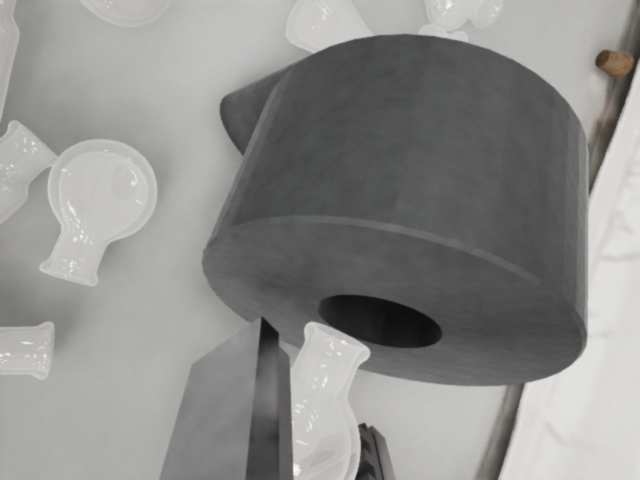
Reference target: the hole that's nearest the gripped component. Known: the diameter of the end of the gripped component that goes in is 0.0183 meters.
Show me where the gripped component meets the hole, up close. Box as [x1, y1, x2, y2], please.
[140, 130, 490, 480]
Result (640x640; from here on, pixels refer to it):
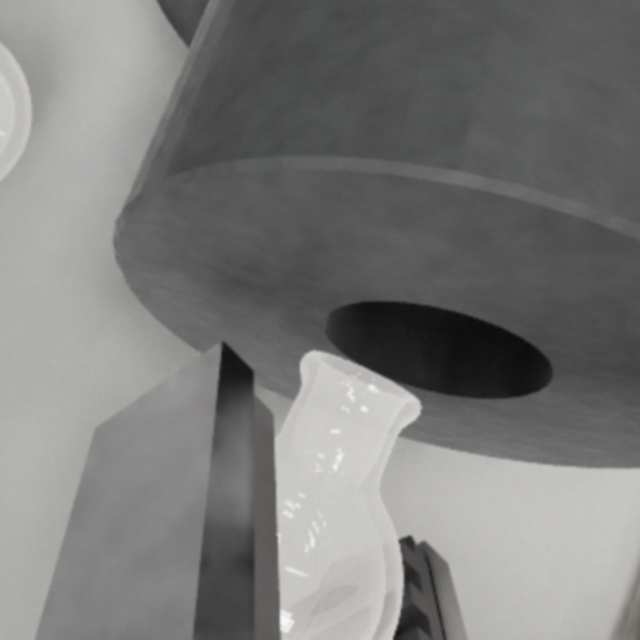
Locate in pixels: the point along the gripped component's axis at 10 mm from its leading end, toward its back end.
(311,497)
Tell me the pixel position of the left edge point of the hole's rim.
(322,325)
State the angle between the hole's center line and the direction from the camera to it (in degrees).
70
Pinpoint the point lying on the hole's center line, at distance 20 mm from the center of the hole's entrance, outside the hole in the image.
(382,595)
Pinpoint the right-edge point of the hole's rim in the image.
(551,383)
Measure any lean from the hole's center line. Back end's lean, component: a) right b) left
b
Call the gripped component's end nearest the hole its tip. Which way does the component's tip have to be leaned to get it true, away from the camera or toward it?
Away
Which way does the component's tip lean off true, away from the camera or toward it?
Toward
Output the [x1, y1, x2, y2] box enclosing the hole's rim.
[323, 301, 553, 398]
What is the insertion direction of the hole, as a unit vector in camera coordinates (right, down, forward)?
[0.25, -0.85, 0.47]
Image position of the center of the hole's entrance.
(435,354)
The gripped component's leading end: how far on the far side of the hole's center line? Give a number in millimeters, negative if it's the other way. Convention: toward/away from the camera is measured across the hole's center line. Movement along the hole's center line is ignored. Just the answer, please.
-7
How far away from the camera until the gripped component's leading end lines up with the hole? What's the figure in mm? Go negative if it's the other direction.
7
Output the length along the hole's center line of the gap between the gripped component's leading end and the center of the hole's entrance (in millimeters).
6
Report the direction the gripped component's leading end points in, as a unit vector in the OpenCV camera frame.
[0.41, -0.87, 0.27]
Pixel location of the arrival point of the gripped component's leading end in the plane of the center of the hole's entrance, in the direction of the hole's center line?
(381,310)
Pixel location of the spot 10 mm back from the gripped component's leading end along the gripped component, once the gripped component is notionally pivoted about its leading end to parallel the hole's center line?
(332,503)
